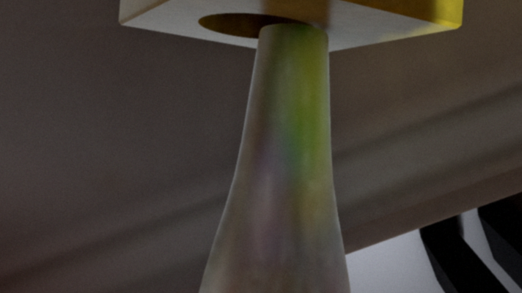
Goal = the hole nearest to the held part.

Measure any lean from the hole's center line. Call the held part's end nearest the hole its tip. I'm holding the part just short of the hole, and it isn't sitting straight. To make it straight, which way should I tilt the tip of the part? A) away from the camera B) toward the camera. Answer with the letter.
B
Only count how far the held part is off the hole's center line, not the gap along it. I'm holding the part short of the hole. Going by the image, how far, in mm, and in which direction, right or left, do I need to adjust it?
6.3 mm, left
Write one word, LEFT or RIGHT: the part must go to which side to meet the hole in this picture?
LEFT
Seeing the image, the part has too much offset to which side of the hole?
The right
